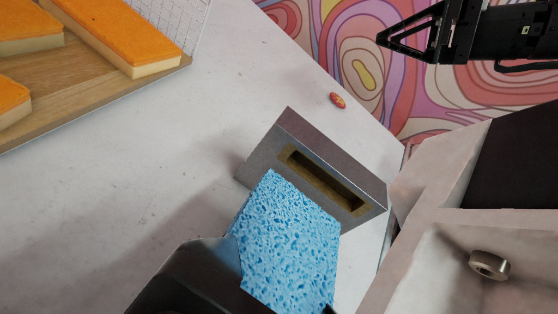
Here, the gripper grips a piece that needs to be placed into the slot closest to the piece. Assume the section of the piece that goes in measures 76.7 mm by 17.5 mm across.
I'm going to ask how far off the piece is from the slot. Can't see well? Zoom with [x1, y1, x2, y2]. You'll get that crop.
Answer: [160, 24, 450, 314]
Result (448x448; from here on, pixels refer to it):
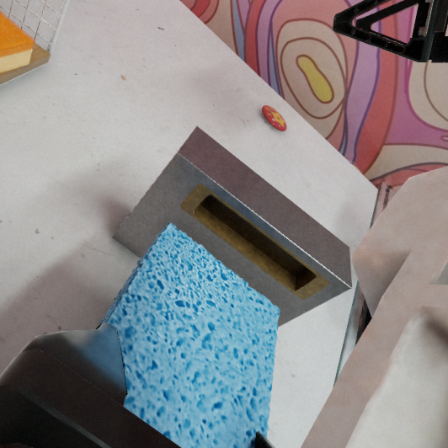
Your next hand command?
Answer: Swing the piece's back end 5.6° away from the viewer, pivoting on its leading end. Shift the piece 14.9 mm to the right and 6.5 mm toward the viewer. Then push it straight in.
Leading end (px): (217, 272)
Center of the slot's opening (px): (254, 244)
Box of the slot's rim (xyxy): [191, 192, 319, 291]
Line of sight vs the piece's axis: 41.1°
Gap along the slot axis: 22.9 mm
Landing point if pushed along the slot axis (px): (227, 245)
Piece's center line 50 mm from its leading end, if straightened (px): (190, 353)
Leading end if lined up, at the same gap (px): (247, 272)
